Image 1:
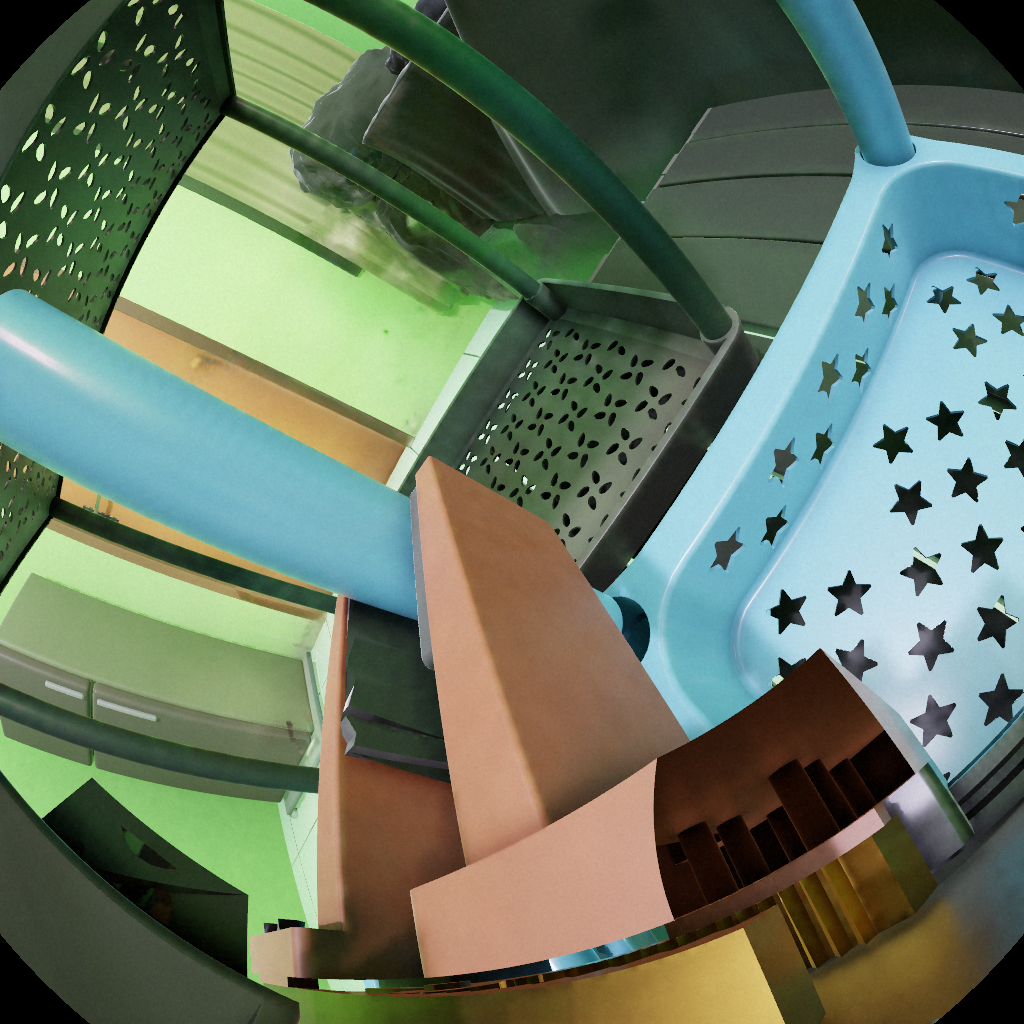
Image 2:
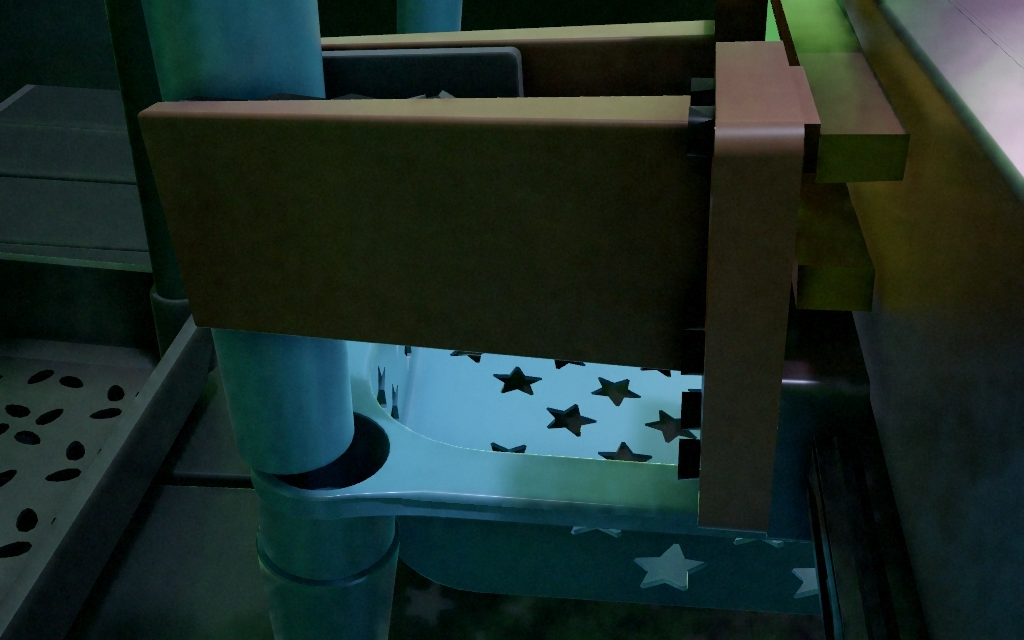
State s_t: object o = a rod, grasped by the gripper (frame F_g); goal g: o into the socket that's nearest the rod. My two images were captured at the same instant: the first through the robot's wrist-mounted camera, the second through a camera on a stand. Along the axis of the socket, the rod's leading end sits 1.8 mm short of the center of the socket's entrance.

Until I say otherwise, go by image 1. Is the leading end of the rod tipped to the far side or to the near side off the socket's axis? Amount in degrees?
3 degrees to the near side
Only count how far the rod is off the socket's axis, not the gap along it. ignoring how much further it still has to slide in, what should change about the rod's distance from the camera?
make it closer
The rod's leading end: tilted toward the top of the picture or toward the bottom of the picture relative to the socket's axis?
down
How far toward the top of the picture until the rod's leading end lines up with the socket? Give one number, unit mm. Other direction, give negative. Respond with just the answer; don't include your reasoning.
-0.6
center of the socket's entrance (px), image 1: x=613, y=637
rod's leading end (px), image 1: x=595, y=630
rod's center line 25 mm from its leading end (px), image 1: x=516, y=601
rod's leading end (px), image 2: x=297, y=442
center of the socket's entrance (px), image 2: x=326, y=446
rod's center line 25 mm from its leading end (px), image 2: x=275, y=298
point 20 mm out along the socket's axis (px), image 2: x=323, y=338
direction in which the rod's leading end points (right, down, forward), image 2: [0.00, 0.87, 0.50]
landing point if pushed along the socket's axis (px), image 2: x=297, y=451
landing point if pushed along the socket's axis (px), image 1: x=599, y=631
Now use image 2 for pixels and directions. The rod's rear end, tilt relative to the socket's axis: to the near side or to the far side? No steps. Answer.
far side
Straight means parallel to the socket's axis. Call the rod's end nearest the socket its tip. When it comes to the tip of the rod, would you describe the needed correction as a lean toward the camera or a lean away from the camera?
Away
